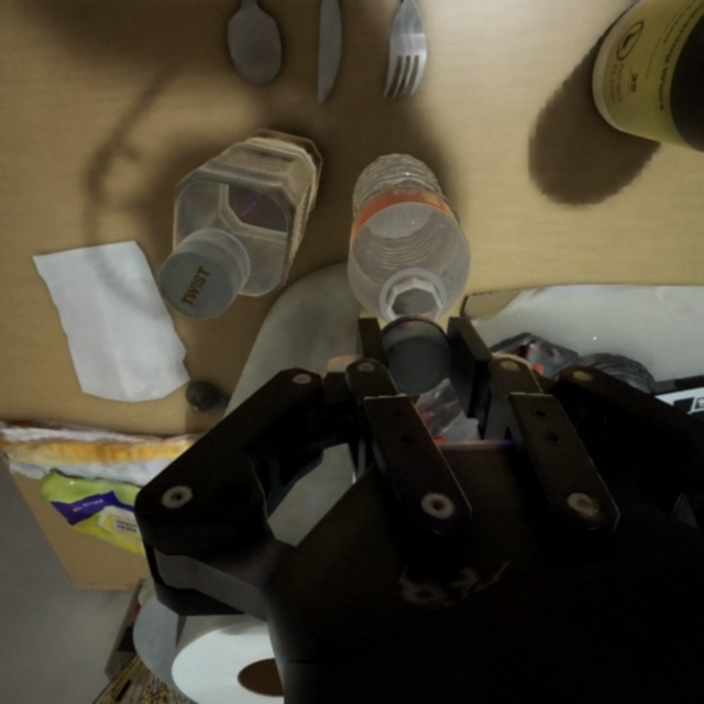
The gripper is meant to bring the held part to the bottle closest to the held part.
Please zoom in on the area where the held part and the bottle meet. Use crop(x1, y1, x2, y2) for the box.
crop(310, 250, 460, 400)
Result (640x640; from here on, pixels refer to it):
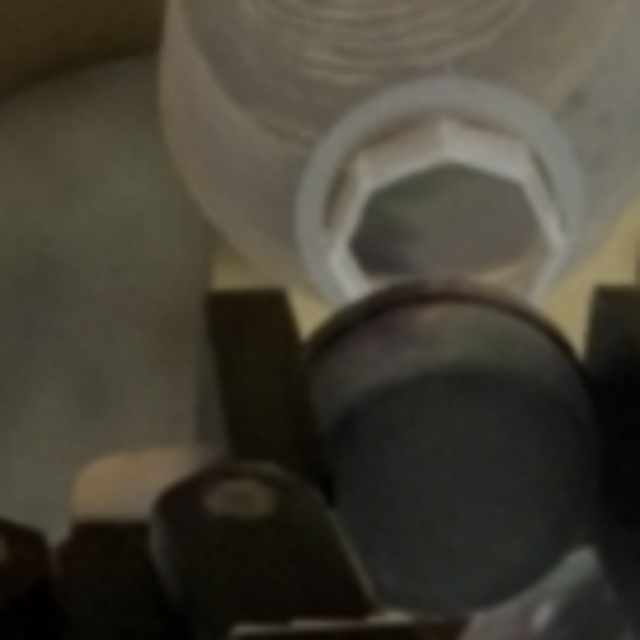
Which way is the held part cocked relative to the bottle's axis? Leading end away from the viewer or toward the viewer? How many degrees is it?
away, 4°
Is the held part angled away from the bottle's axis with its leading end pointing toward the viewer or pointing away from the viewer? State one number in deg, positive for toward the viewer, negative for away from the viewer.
-4
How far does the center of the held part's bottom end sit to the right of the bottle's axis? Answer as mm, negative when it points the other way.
-4.4
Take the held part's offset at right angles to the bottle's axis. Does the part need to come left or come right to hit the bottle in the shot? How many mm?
Right, 4.4 mm
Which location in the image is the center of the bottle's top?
[446, 254]
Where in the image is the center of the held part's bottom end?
[429, 432]
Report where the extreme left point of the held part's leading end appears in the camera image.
[264, 466]
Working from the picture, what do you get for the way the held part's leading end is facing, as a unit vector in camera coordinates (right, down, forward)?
[-0.05, -0.46, 0.88]
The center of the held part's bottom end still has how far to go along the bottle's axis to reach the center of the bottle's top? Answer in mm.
34.9 mm
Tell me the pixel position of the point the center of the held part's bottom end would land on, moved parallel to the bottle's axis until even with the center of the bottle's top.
[403, 254]
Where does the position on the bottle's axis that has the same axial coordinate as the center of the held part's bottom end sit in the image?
[479, 432]
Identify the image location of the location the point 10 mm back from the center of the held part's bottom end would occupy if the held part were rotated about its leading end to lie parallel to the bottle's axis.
[438, 495]
